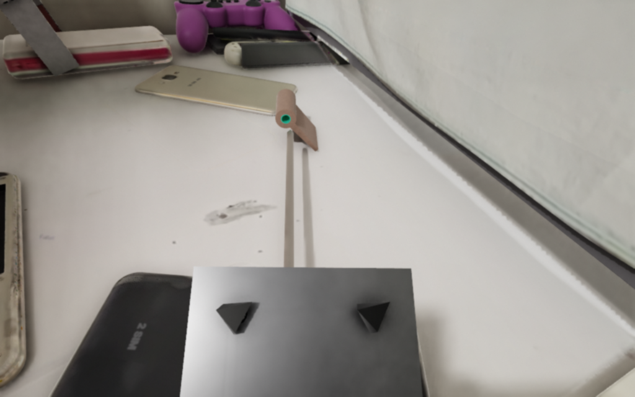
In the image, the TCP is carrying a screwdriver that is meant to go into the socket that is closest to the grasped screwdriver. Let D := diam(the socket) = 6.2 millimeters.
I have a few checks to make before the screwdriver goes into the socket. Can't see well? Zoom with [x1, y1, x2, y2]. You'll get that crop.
[250, 70, 350, 170]
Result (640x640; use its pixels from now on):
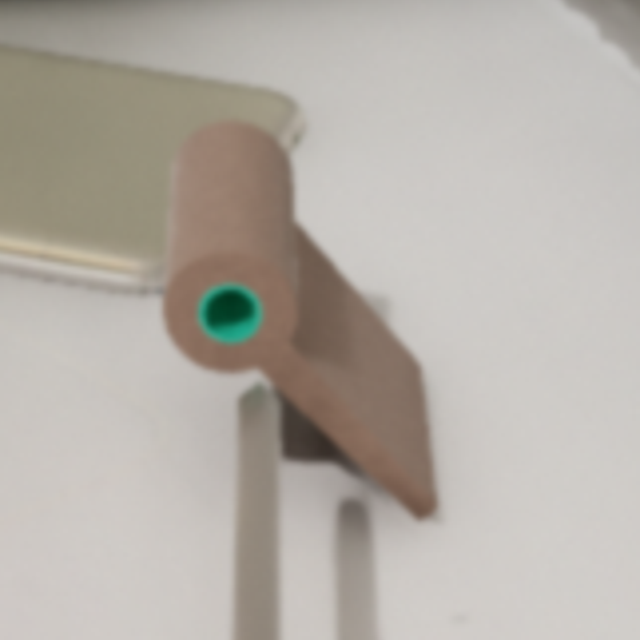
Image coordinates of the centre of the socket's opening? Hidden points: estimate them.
(230, 313)
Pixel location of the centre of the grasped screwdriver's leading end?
(259, 383)
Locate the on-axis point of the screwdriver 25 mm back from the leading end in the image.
(258, 495)
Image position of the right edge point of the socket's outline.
(256, 314)
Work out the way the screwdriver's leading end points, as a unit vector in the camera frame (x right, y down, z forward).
[-0.05, -0.63, 0.77]
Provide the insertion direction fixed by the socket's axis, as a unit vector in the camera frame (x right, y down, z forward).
[-0.06, -0.63, 0.77]
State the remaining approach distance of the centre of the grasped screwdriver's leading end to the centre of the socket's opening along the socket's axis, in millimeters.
10.0 mm
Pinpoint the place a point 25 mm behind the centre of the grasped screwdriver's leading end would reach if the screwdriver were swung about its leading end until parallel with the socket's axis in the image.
(259, 495)
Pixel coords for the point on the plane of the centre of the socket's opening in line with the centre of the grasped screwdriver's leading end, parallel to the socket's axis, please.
(258, 343)
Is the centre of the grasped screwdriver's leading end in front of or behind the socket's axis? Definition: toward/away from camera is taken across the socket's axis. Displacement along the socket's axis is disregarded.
Behind
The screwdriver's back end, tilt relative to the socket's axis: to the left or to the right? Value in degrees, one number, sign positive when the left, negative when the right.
0
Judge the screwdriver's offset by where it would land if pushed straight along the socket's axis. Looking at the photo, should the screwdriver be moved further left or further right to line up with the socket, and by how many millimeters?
Further left, 3.4 mm
